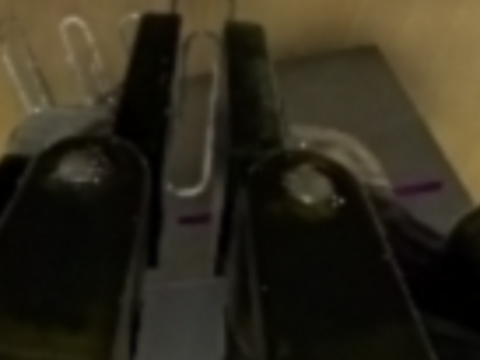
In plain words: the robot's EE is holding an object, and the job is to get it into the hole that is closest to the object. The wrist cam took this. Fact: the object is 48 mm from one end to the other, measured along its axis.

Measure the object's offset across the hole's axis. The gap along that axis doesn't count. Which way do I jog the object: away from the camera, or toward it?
away
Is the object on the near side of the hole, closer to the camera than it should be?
Yes
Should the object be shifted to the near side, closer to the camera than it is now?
No
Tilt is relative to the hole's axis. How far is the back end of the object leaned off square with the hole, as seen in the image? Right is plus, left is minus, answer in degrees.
17°
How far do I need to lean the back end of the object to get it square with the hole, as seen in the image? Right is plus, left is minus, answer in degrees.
-17°
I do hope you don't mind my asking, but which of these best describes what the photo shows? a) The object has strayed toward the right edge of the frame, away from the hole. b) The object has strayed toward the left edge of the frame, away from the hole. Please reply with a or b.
b
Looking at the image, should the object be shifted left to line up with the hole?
No
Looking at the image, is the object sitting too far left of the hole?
Yes
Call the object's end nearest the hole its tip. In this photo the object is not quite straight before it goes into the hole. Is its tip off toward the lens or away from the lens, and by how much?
Away from the lens, 4°
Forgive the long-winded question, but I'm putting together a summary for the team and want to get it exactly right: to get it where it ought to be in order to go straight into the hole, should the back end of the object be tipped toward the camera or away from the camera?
Away
